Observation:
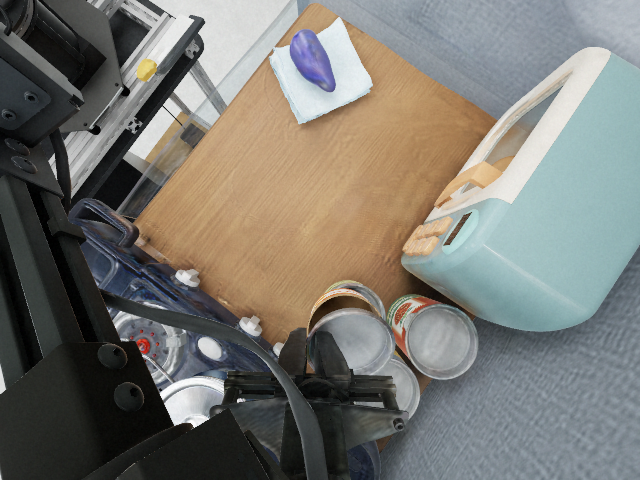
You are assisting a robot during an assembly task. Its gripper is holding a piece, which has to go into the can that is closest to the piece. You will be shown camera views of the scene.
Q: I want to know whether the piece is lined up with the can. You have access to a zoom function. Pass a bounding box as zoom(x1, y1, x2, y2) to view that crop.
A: zoom(260, 250, 430, 420)
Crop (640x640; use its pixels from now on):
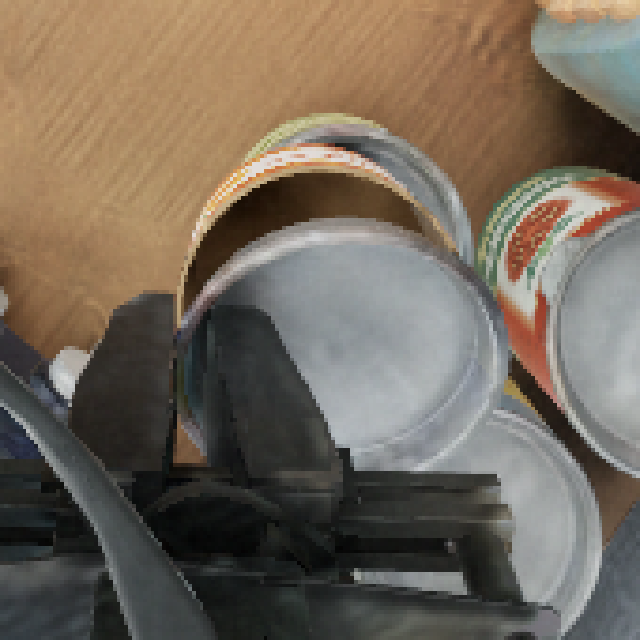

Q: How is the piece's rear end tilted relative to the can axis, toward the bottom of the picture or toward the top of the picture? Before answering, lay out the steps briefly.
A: Leading end at (334, 340)
10 mm back along its center line: (342, 376)
If it were straight, that would be at (338, 354)
The difference has a component of 23.8 px toward the bottom of the picture
At about 5.32 px/mm, that's 23.8 / 5.32 = 4.5 mm
Its rear end leans asin(4.5 / 10) = 27° that way, so its leading end points toward the top of the picture
=> down

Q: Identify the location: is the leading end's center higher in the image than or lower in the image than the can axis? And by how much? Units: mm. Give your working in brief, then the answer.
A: Leading end at (334, 340), can at (324, 315)
Gap along the axis ≈ 17.5 mm
Pushed straight in, it lands at (327, 317)
Its miss has a component of 2.1 px toward the bottom of the picture
Scale that way ≈ 4.67 px/mm
Offset = 2.1 / 4.67 = 0.4 mm
=> 0.4 mm lower

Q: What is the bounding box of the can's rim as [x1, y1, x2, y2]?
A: [181, 170, 467, 462]

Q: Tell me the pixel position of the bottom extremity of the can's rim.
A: (325, 464)
